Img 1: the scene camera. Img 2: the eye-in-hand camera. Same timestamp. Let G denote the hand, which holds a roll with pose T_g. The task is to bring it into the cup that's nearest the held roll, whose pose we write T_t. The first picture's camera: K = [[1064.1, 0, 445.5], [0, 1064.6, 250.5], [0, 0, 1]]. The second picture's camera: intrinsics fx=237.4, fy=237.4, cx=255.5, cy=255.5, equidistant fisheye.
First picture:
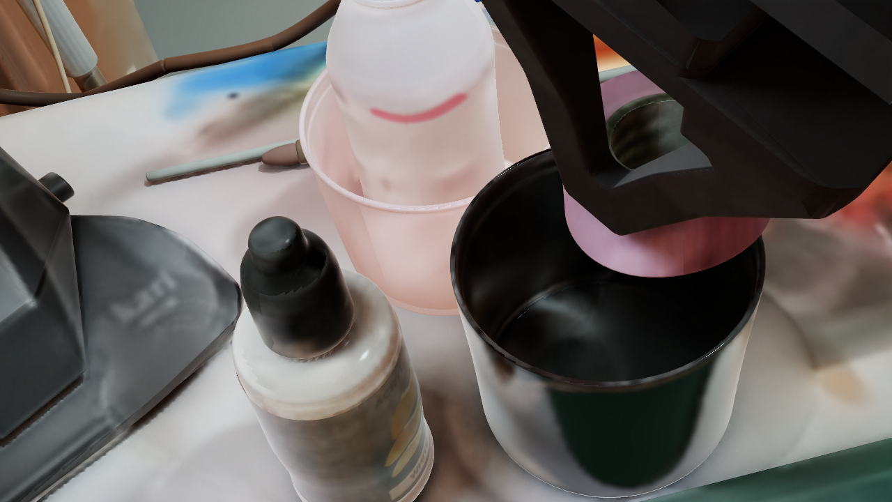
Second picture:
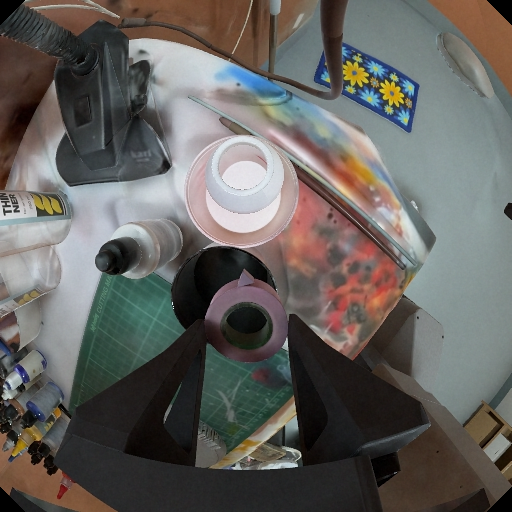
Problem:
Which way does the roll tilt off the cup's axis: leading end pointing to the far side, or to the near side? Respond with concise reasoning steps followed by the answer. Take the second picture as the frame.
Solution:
Leading end at [246, 314]
10 mm back along its center line: [246, 320]
If it were straight, that would be at [246, 322]
The difference has a component of 1.7 px to the near side
At about 1.69 px/mm, that's 1.7 / 1.69 = 1.0 mm
Its back end leans asin(1.0 / 10) = 6° that way, so its leading end points to the far side
Final answer: Far side
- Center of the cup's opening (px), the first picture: [604, 251]
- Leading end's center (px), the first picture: [666, 201]
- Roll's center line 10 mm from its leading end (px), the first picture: [664, 166]
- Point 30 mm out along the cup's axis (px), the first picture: [603, 152]
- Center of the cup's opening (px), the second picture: [223, 301]
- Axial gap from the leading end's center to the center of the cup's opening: 7.5 mm
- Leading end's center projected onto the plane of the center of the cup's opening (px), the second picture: [246, 309]
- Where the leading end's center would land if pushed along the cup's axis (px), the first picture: [664, 224]
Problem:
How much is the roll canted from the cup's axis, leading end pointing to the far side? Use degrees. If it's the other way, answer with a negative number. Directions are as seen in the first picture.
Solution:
-4
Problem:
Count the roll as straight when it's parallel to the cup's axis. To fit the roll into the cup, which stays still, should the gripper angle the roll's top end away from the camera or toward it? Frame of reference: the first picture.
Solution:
Angle the top end 4 degrees toward the camera.
